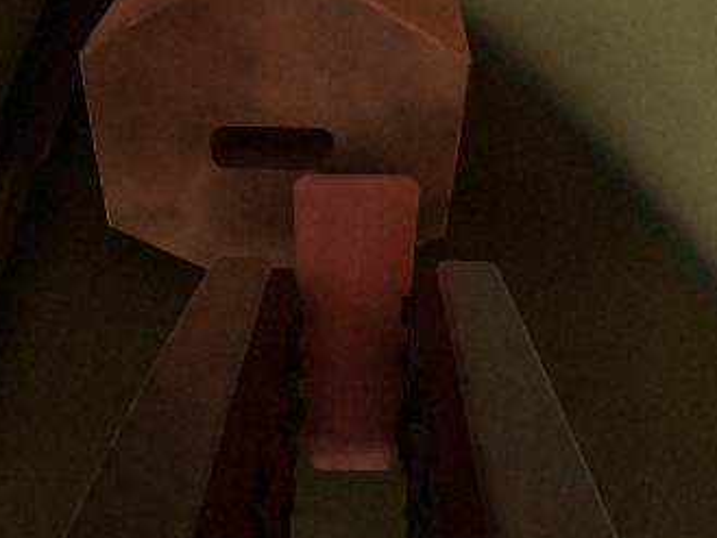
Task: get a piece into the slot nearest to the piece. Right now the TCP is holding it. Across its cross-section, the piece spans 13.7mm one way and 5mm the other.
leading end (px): (356, 185)
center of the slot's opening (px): (271, 148)
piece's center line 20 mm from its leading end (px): (353, 330)
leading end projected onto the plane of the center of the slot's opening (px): (357, 147)
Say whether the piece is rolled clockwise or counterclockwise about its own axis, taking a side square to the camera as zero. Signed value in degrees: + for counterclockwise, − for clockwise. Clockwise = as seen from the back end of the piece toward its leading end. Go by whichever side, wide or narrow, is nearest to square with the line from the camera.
1
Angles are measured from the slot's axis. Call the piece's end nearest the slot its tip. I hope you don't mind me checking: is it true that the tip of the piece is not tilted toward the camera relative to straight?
No
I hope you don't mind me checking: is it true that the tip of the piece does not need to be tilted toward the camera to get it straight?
Yes
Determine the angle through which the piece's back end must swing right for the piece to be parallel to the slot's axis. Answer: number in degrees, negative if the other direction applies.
-1
